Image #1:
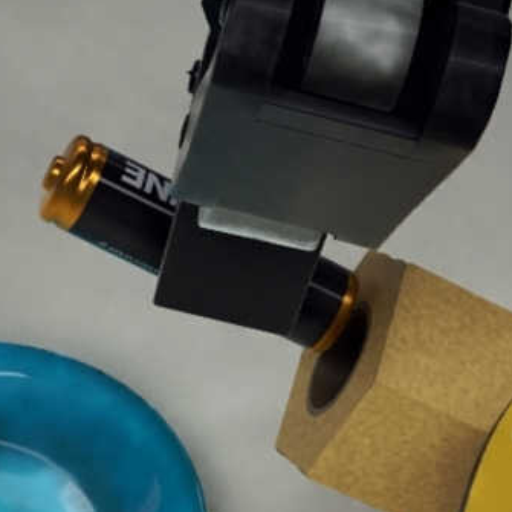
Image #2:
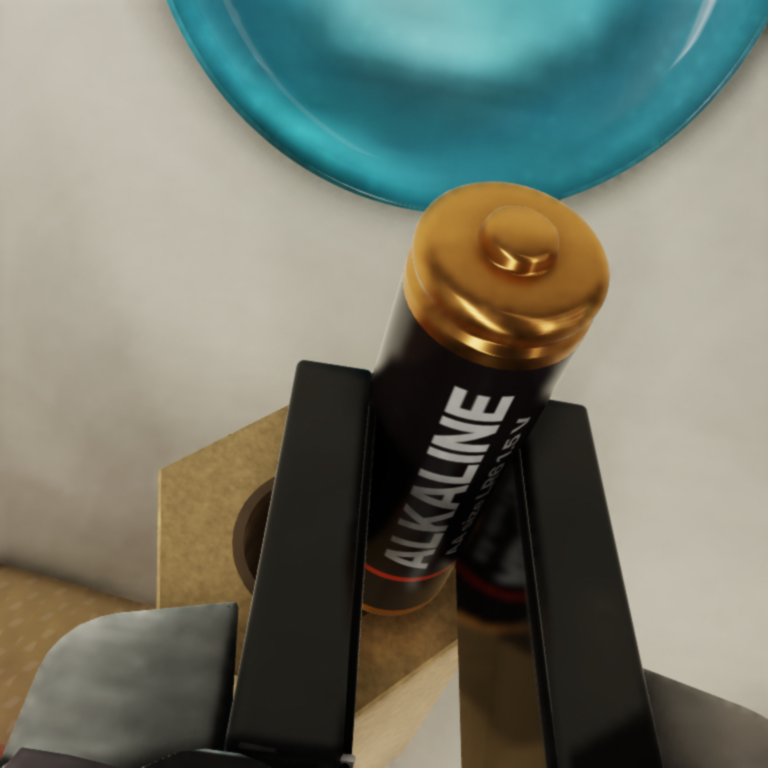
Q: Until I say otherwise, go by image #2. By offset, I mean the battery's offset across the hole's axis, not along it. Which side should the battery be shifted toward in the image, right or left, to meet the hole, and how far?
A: Left, 7 mm
